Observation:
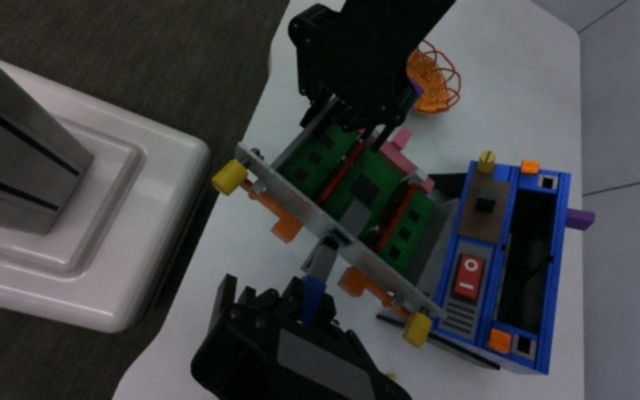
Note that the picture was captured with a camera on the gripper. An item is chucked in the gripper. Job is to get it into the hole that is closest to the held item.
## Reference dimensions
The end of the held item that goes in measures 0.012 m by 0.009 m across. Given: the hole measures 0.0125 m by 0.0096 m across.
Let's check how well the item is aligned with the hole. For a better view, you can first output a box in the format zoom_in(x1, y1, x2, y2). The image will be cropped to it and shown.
zoom_in(270, 210, 380, 320)
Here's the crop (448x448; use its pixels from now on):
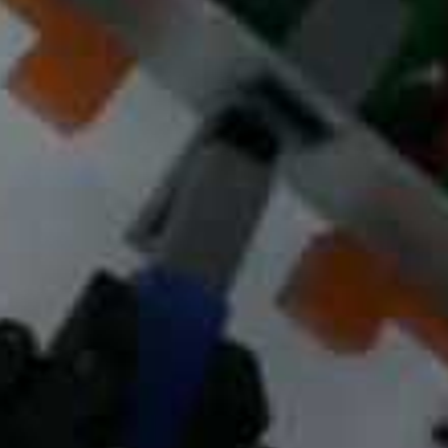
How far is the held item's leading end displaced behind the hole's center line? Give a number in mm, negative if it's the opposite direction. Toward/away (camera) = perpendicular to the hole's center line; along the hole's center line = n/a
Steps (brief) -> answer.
Leading end at (240, 158), hole at (286, 112)
Gap along the axis ≈ 12.2 mm
Pushed straight in, it lands at (278, 101)
Its miss has a component of 4.5 px toward the viewer
Scale that way ≈ 2.36 px/mm
Offset = 4.5 / 2.36 = 1.9 mm
So: -1.9
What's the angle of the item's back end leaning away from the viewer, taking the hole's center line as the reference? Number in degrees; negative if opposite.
2
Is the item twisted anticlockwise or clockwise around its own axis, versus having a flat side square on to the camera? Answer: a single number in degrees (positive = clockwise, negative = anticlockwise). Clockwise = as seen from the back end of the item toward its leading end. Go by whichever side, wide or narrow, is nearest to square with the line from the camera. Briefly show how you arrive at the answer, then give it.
Across its leading end, its midline runs from (212, 141) to (267, 174)
Square to the camera, that would run from (209, 143) to (270, 172)
So it's rolled about 18° clockwise
So: 18
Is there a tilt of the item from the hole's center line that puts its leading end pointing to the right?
No
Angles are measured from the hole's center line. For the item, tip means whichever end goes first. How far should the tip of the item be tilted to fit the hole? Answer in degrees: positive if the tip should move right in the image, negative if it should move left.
+9°
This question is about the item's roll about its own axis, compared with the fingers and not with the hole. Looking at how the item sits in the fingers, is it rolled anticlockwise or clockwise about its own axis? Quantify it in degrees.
Clockwise, 2°
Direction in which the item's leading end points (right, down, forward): [0.41, -0.80, 0.43]
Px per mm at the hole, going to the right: 5.9
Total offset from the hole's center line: 2.9 mm
